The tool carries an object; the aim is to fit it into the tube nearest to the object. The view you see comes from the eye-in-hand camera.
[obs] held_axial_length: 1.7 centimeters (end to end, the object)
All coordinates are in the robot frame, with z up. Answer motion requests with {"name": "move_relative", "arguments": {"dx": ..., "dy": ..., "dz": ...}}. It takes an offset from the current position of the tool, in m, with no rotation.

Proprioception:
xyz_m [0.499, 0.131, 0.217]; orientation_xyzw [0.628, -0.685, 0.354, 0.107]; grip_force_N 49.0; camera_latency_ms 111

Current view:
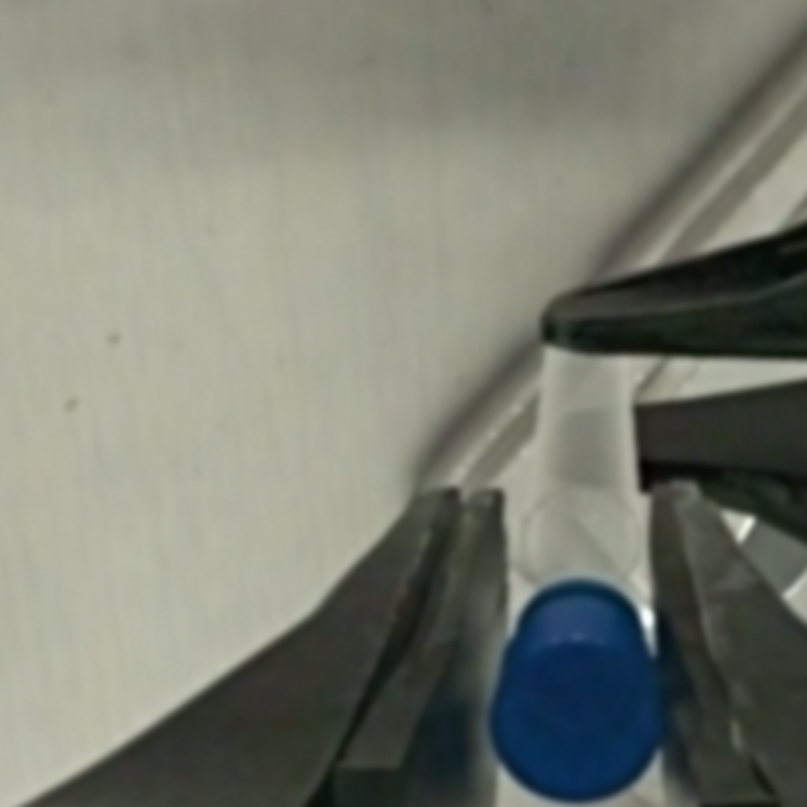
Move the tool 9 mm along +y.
{"name": "move_relative", "arguments": {"dx": 0.000, "dy": 0.009, "dz": 0.000}}
